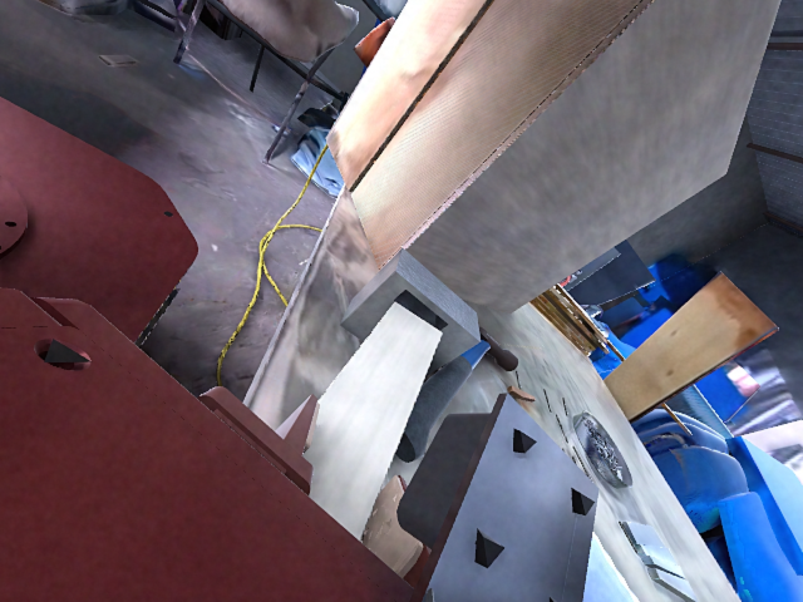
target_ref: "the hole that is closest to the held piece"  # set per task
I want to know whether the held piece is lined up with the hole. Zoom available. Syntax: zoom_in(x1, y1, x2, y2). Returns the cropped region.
zoom_in(200, 260, 520, 580)
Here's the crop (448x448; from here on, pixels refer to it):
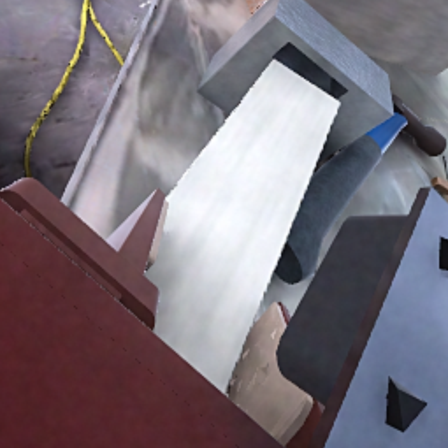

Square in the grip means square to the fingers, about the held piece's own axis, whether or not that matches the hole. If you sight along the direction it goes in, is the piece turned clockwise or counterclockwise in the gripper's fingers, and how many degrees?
Counterclockwise, 16 degrees

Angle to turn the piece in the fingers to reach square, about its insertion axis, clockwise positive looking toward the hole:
+16°

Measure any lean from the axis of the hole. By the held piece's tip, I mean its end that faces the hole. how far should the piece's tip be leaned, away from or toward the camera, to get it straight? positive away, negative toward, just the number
-4°

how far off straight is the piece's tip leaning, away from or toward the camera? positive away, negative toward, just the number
+4°

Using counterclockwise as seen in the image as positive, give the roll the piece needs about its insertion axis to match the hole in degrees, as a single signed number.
-15

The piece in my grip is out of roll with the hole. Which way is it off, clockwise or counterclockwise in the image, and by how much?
Counterclockwise, by 15°.

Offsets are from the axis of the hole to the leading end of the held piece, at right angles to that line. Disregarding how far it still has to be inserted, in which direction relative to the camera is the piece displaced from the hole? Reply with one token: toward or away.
away

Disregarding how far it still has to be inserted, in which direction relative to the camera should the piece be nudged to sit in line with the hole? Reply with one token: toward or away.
toward

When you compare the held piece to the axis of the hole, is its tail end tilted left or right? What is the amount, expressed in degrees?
left, 13 degrees

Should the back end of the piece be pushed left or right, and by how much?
Right, 13°

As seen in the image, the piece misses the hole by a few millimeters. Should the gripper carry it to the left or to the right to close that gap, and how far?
To the right, 3.7 mm

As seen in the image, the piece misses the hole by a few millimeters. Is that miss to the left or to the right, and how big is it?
To the left, 3.7 mm
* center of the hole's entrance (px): (310, 74)
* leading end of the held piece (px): (302, 87)
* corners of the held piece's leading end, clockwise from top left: (274, 58), (341, 102), (330, 115), (265, 72)
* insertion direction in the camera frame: [0.13, -0.56, 0.82]
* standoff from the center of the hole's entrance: 9.5 mm
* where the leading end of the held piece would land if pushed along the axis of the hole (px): (304, 77)
